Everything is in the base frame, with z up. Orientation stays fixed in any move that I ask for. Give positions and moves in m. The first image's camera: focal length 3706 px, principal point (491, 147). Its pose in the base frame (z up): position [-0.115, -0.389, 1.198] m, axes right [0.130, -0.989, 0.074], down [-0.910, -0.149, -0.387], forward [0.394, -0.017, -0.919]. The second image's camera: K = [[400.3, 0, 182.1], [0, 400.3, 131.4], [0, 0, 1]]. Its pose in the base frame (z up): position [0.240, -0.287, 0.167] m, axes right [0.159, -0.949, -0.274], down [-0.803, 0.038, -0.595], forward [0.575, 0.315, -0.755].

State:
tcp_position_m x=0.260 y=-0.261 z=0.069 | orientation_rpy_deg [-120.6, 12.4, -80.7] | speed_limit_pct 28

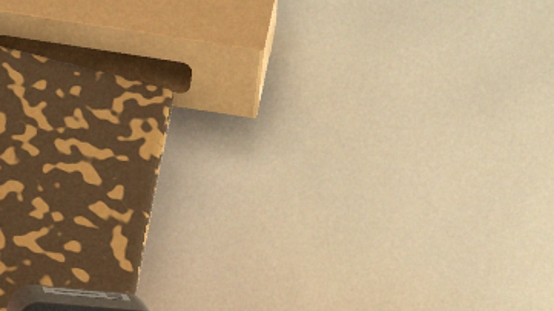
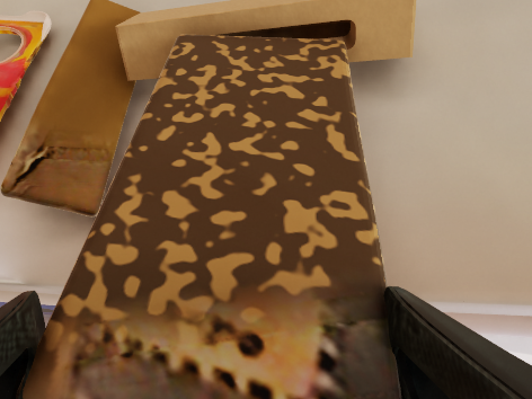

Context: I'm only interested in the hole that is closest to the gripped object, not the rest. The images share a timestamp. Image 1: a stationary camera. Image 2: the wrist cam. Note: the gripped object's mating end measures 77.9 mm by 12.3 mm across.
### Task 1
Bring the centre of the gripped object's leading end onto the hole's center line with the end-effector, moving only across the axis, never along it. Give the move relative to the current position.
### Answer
x=0.000 y=-0.004 z=0.000
